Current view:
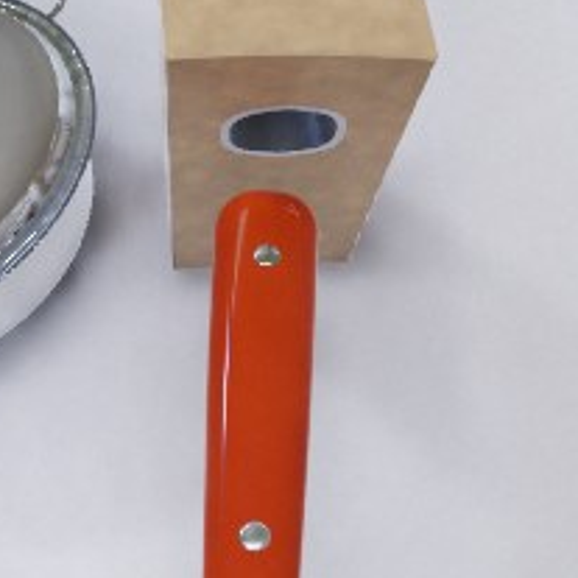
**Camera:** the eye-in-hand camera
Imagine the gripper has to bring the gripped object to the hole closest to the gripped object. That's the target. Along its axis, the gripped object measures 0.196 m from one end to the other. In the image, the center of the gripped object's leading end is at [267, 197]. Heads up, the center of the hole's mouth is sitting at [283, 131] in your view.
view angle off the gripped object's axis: 50°
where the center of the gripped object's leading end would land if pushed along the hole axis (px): [261, 145]
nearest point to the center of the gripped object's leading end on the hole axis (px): [290, 184]
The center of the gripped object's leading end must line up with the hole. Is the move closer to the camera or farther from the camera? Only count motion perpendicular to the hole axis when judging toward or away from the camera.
closer
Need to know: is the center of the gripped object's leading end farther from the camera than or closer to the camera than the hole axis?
farther
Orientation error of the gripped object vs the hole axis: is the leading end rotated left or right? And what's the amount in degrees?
7° right
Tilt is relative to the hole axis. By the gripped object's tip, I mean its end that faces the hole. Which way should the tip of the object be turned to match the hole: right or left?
Left
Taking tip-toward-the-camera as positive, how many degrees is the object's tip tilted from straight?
-11 degrees
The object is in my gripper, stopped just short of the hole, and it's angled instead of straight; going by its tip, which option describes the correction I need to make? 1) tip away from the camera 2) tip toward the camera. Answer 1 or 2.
2
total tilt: 13°
